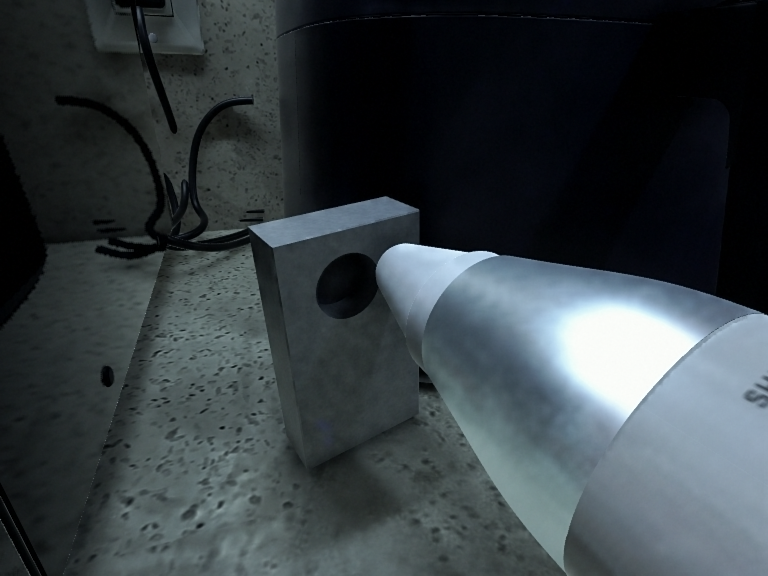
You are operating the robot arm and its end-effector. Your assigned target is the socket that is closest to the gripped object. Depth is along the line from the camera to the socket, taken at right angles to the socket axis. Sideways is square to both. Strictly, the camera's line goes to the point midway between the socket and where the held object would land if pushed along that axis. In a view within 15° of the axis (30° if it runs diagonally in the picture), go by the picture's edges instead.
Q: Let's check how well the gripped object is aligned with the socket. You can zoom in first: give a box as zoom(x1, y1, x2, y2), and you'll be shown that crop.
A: zoom(270, 130, 640, 500)
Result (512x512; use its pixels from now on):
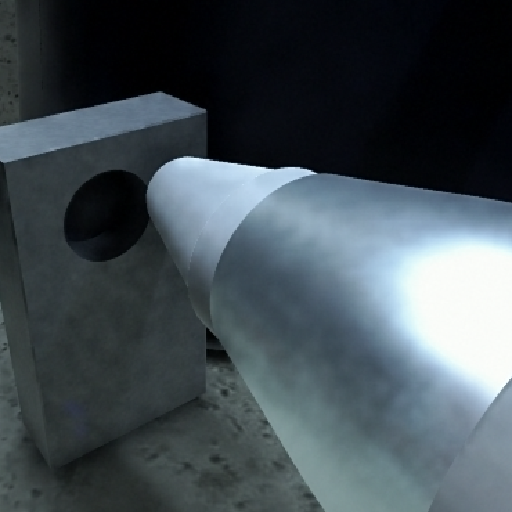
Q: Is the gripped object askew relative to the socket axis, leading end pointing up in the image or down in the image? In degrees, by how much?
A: up, 2°
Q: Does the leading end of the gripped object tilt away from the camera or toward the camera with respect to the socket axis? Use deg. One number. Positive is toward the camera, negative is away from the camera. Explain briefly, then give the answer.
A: Leading end at (174,189)
50 mm back along its center line: (317,287)
If it were straight, that would be at (331,284)
The difference has a component of 9.3 px toward the camera
At about 3.18 px/mm, that's 9.3 / 3.18 = 2.9 mm
Its rear end leans asin(2.9 / 50) = 3° that way, so its leading end points away from the camera
Answer: -3
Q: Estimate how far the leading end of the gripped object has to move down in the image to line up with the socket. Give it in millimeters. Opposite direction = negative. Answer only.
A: 14.1
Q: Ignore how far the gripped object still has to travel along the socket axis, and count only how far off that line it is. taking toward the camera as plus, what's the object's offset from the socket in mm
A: -7.3 mm
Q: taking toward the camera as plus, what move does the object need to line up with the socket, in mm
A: +7.3 mm
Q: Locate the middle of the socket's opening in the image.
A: (109,216)
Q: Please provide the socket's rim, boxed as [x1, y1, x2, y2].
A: [63, 169, 151, 261]
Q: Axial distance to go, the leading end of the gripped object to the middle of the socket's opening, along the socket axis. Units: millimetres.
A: 5.8 mm
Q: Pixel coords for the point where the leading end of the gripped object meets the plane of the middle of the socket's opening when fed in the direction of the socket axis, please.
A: (161,181)
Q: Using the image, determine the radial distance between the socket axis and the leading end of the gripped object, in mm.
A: 15.9 mm
